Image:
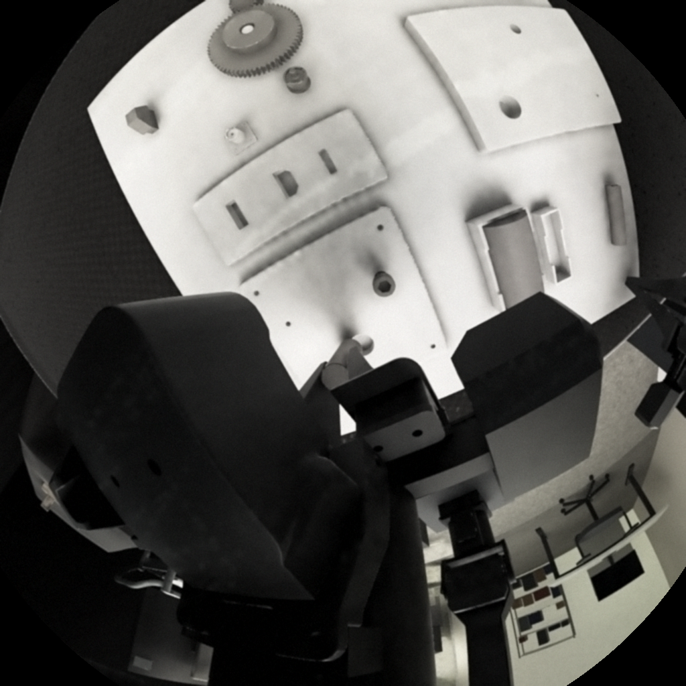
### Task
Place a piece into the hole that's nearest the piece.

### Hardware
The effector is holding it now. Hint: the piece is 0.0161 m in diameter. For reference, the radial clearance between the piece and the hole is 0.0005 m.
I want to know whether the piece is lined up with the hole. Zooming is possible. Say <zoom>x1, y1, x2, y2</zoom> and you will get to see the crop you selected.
<zoom>280, 290, 410, 420</zoom>
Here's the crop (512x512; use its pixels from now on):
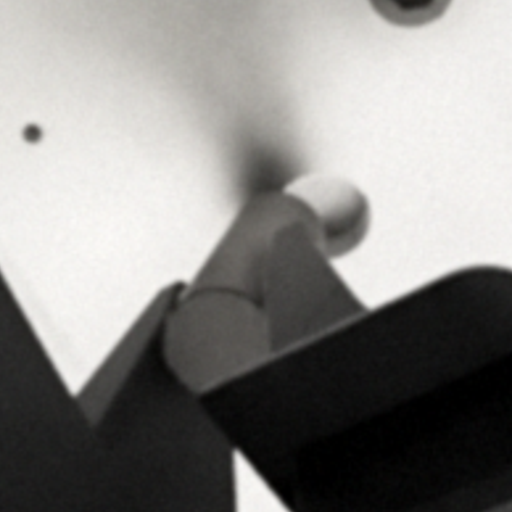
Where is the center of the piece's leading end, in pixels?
(278,236)
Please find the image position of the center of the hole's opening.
(322,218)
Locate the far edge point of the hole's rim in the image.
(323,260)
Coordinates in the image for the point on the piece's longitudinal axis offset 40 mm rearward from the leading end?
(234,320)
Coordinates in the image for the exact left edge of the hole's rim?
(273,219)
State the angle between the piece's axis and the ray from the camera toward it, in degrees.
19.1°
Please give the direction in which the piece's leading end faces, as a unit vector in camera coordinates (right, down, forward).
[0.18, -0.27, 0.95]
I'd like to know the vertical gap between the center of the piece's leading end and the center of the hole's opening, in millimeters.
6.7 mm
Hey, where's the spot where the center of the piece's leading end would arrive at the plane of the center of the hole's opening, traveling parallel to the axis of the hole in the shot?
(279,217)
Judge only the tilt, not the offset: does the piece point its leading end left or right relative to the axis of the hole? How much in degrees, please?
right, 8.1°
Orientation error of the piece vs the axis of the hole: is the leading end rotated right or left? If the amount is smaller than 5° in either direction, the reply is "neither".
right
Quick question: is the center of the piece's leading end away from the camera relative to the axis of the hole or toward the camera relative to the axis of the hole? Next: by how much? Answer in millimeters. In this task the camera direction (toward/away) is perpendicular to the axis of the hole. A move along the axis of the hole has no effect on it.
toward, 0.4 mm
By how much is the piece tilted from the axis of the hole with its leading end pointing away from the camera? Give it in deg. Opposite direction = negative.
12.7
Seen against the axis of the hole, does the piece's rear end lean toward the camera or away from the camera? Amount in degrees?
toward, 12.7°
